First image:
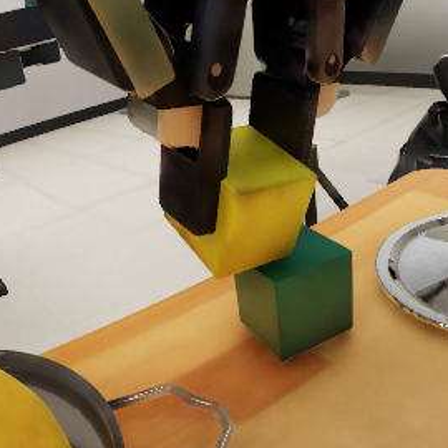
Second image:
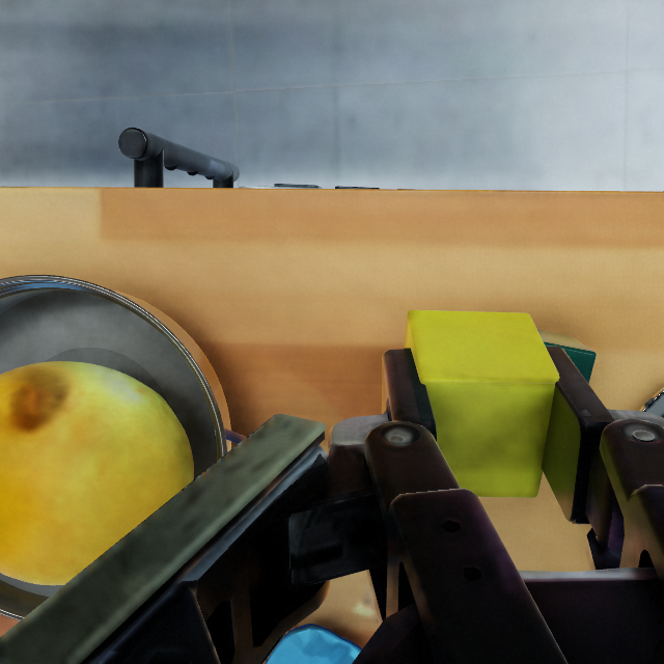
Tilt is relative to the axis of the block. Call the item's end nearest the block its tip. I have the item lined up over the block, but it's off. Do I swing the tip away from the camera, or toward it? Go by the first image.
Toward the camera.

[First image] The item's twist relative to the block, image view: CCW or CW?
CCW

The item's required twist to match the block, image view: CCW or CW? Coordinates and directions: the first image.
CW

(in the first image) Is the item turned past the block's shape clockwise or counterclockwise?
counterclockwise

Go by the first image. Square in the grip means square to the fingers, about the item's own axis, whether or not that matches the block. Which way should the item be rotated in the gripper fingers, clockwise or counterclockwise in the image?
Counterclockwise

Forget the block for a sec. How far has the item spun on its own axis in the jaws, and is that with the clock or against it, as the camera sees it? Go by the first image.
3 degrees with the clock

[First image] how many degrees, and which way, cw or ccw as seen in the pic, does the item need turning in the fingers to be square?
3° ccw

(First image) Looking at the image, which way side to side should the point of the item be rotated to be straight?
Right

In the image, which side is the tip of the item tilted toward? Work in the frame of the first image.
Left

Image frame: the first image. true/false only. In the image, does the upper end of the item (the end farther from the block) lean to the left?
false

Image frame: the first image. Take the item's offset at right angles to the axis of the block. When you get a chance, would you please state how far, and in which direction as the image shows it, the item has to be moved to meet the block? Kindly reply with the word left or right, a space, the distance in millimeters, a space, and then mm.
right 19 mm
